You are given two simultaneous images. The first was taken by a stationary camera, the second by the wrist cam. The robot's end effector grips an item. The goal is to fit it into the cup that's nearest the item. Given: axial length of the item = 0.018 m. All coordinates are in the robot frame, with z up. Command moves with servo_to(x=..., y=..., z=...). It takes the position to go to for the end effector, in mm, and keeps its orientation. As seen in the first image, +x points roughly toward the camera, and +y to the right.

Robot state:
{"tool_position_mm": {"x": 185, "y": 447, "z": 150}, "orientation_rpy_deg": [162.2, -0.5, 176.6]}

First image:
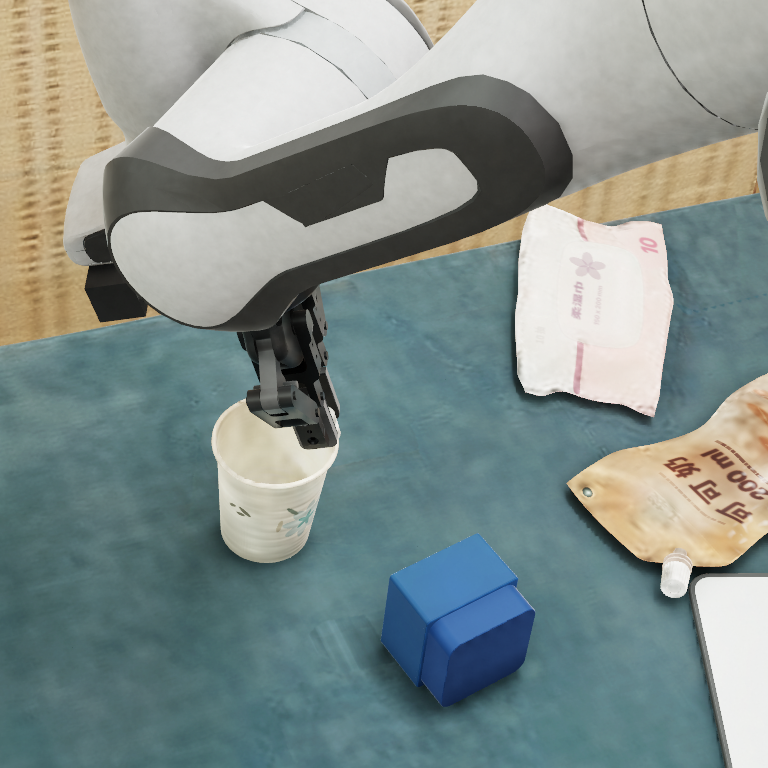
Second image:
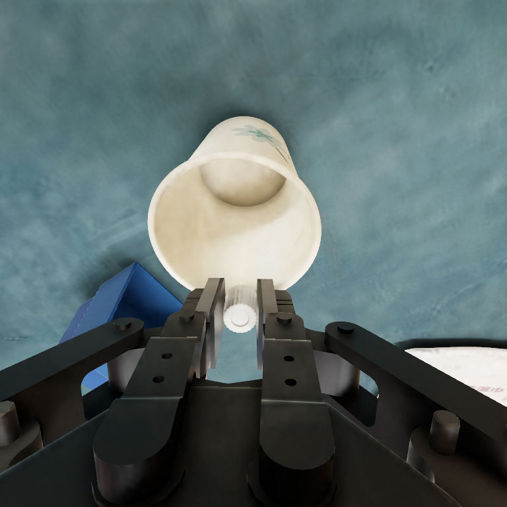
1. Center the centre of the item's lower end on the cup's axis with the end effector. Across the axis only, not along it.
servo_to(x=186, y=417, z=150)

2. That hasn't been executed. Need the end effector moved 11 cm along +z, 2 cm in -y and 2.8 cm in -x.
servo_to(x=157, y=427, z=260)
